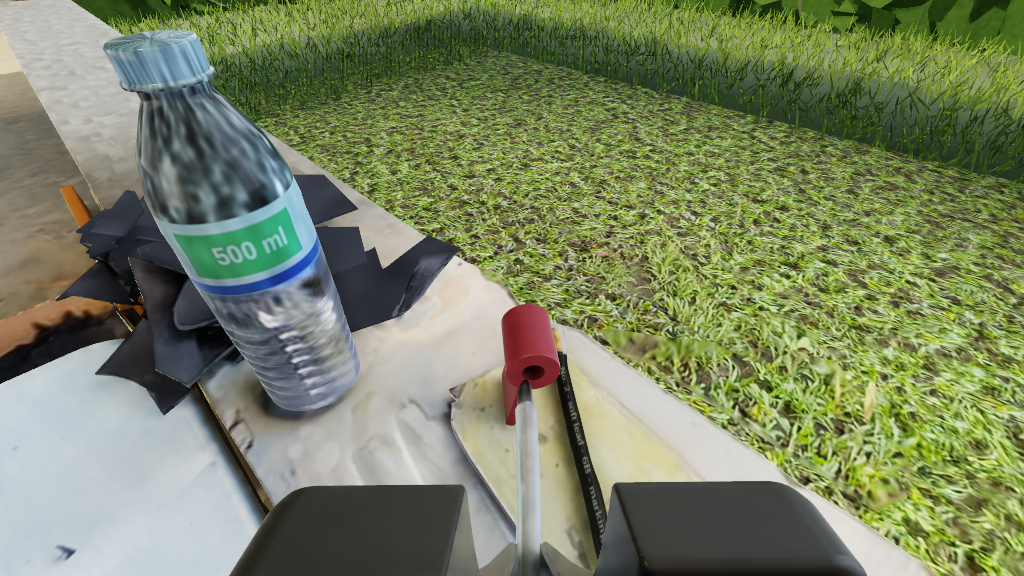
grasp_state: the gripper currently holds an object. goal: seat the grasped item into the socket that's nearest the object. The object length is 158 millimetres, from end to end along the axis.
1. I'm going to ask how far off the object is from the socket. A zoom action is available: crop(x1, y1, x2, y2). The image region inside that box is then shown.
crop(470, 330, 580, 440)
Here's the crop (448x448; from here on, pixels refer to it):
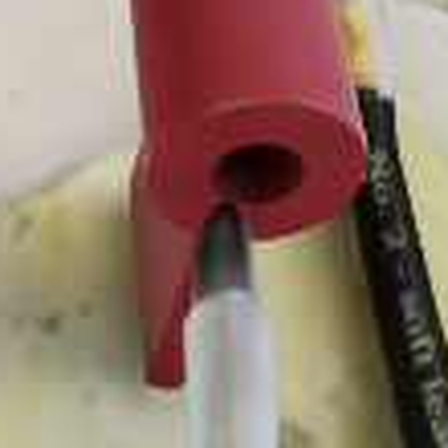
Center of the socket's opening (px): (258, 175)
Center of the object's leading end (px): (226, 211)
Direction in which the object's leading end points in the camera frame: [0.02, -0.41, 0.91]
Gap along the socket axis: 5.1 mm
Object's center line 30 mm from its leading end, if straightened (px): (254, 424)
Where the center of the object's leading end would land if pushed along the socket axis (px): (221, 178)
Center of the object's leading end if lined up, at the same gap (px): (262, 207)
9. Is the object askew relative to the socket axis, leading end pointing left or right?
Right
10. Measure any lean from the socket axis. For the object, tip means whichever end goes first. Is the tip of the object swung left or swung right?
It's swung right.
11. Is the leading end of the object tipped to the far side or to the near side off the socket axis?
Far side
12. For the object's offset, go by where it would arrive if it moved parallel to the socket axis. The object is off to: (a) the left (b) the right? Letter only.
a
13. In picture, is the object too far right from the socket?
No
